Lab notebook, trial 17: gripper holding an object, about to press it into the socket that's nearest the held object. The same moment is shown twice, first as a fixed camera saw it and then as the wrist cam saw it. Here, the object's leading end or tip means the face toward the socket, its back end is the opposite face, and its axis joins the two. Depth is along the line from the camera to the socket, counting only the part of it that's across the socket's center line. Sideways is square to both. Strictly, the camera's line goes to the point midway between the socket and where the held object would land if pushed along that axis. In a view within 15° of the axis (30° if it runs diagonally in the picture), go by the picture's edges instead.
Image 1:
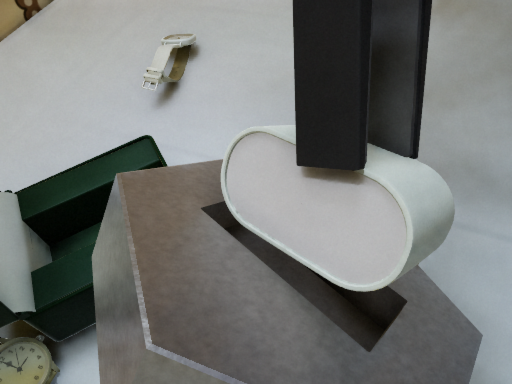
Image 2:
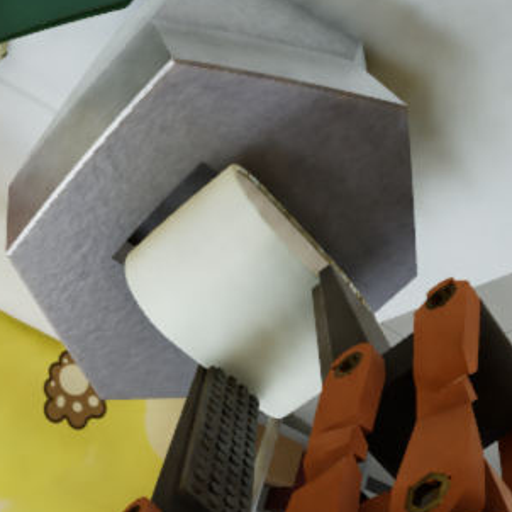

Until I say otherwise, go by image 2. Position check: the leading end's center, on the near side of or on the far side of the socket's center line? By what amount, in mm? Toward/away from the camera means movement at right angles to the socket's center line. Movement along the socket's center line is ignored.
near side, 2 mm

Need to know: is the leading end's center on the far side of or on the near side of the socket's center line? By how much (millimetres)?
near side, 2 mm

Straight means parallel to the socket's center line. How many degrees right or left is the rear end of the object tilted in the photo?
5° left.

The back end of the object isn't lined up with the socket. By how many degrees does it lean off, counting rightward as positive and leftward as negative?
-5°

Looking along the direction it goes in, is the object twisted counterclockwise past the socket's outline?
No.

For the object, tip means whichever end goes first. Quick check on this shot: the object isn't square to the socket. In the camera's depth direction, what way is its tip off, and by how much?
Away from the camera, 10°

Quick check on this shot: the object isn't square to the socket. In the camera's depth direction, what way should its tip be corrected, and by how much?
Toward the camera, 10°
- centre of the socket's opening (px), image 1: [305, 255]
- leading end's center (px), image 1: [317, 241]
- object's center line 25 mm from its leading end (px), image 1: [337, 182]
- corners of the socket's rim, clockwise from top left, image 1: [199, 207], [262, 190], [408, 301], [370, 353]
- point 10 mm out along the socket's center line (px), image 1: [317, 234]
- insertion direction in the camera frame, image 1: [-0.39, 0.82, 0.42]
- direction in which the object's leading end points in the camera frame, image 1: [-0.24, 0.91, 0.35]
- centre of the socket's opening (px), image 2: [238, 265]
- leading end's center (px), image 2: [252, 265]
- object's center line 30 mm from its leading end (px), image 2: [268, 318]
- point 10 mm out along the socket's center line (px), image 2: [246, 283]
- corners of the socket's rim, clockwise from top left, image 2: [202, 159], [347, 273], [266, 346], [110, 257]
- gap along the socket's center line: 5 mm
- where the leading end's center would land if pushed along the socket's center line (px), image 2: [248, 256]
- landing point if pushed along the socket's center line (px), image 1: [311, 251]

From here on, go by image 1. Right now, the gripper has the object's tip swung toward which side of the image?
Right

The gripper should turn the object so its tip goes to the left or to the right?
So the tip goes to the left.
